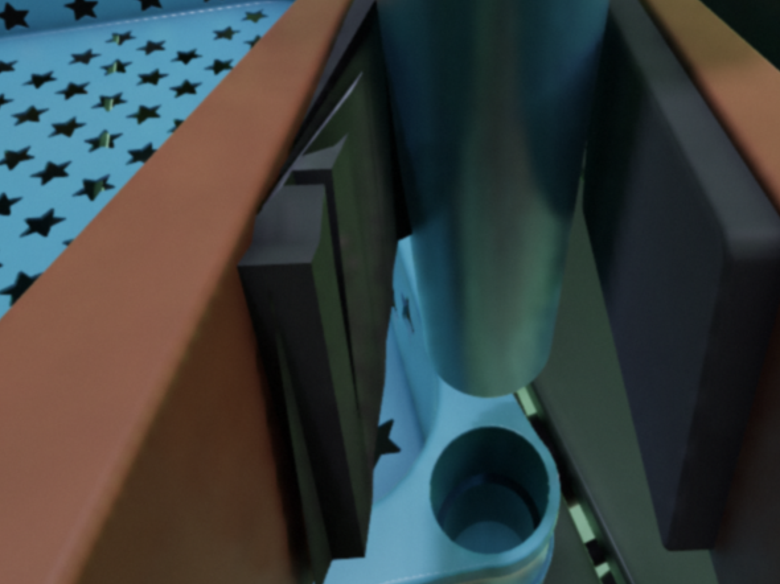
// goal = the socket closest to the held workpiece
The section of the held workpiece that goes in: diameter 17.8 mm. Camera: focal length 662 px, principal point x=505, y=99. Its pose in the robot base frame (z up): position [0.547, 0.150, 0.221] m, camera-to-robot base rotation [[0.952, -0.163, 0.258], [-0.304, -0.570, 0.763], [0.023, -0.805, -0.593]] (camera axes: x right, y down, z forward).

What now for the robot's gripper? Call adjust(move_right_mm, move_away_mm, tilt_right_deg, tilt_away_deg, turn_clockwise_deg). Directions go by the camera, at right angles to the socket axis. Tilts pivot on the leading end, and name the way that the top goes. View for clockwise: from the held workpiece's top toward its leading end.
adjust(0.5, -4.7, 0, 4, 0)
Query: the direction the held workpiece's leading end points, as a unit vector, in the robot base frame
[0.02, 0.07, -1.00]
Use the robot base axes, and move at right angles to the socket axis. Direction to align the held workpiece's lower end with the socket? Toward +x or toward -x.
-x
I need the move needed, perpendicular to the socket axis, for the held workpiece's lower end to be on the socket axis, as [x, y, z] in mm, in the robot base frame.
[-0.9, -4.6, 0.0]
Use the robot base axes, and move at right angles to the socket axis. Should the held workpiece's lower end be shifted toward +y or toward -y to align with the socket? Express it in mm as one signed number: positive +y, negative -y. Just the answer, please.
-4.6
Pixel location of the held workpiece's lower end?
x=488, y=339
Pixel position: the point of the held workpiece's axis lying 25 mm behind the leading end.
x=489, y=226
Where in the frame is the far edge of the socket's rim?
x=490, y=425
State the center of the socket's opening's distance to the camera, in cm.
12.5 cm
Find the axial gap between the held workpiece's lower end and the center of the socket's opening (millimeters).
33.4
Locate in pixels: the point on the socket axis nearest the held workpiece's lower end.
x=491, y=370
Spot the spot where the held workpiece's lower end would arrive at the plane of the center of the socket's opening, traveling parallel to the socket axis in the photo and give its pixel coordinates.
x=486, y=455
